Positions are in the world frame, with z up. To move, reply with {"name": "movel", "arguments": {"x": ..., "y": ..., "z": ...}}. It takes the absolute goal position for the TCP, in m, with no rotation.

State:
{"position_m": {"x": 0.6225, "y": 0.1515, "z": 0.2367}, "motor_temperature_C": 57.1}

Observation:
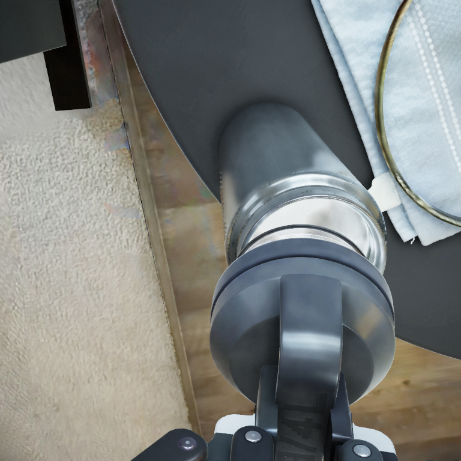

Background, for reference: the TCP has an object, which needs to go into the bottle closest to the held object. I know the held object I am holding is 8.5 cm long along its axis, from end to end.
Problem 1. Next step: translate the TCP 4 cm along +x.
{"name": "movel", "arguments": {"x": 0.6625, "y": 0.1515, "z": 0.2367}}
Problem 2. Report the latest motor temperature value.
57.1 C
